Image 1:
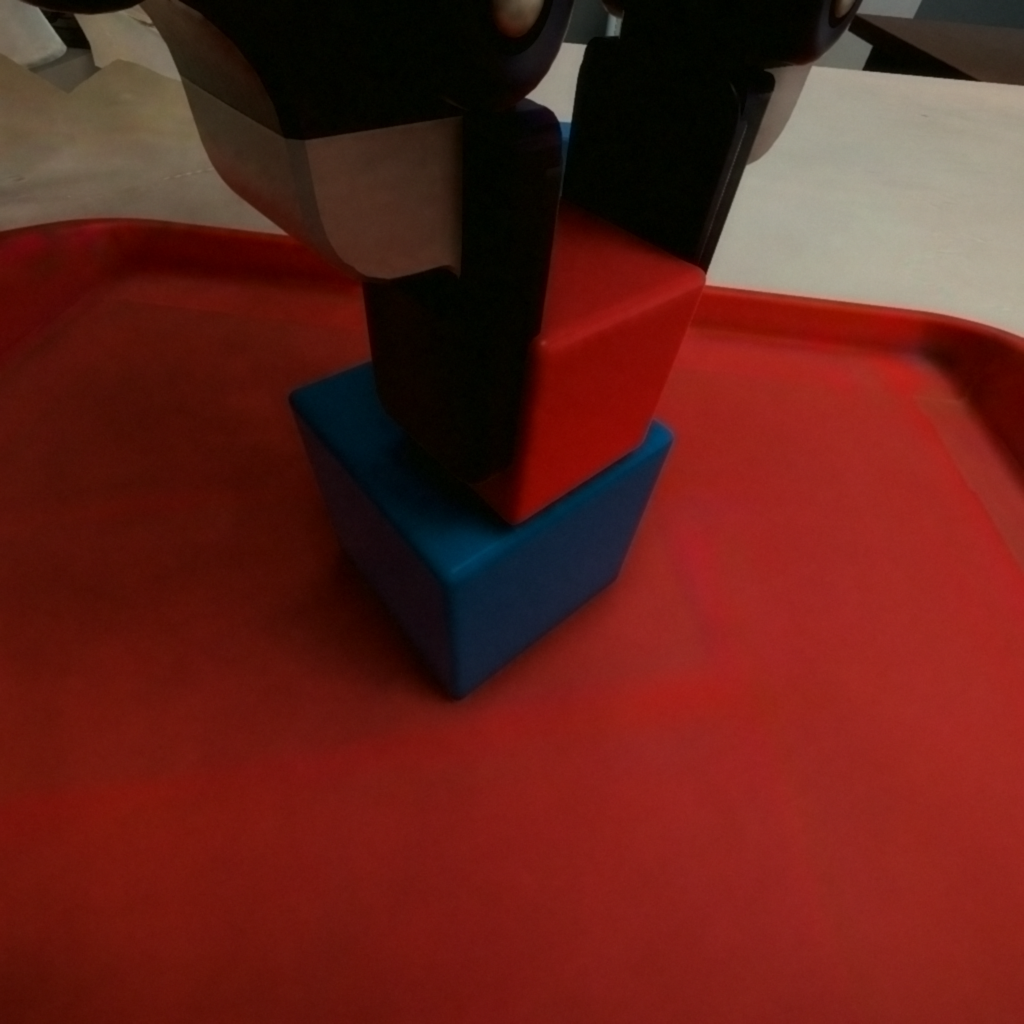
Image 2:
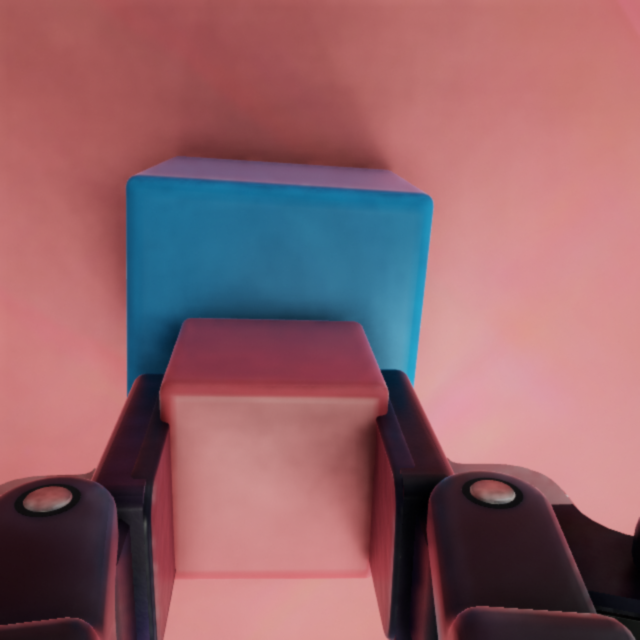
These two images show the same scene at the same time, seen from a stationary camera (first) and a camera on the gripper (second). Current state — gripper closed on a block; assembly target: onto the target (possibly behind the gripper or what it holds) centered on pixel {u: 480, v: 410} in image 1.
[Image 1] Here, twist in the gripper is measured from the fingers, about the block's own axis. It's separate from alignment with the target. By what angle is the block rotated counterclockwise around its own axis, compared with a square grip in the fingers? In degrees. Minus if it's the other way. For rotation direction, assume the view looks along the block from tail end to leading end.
-1
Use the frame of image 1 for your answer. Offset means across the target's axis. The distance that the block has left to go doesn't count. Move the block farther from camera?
Yes
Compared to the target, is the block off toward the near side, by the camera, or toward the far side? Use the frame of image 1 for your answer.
Toward the near side, 7.8 mm.
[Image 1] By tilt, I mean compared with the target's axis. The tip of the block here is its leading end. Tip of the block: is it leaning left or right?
Left.
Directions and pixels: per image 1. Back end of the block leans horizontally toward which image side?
Right
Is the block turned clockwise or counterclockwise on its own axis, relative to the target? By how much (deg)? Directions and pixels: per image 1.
counterclockwise, 1°
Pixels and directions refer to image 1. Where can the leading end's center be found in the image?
(520, 431)
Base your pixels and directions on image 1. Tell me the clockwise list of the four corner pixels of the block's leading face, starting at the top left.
(393, 417), (525, 358), (644, 446), (511, 532)
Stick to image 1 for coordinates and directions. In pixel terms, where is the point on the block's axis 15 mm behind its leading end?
(531, 352)
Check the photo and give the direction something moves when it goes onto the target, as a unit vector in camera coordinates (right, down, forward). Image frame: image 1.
[-0.06, 0.63, 0.78]
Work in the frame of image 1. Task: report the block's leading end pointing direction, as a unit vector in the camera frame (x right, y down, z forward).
[-0.09, 0.63, 0.77]
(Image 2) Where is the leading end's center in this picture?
(271, 399)
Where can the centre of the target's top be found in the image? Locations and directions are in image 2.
(274, 335)
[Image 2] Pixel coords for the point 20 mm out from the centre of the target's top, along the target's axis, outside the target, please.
(271, 378)
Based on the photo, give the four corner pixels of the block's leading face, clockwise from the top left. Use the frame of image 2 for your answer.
(182, 314), (362, 318), (352, 476), (184, 476)
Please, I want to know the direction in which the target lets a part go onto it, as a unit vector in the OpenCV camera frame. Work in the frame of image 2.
[-0.04, -0.28, 0.96]
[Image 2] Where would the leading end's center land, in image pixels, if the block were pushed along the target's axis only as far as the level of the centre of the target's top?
(271, 393)
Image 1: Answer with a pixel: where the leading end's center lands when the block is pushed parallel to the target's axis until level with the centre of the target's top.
(518, 443)
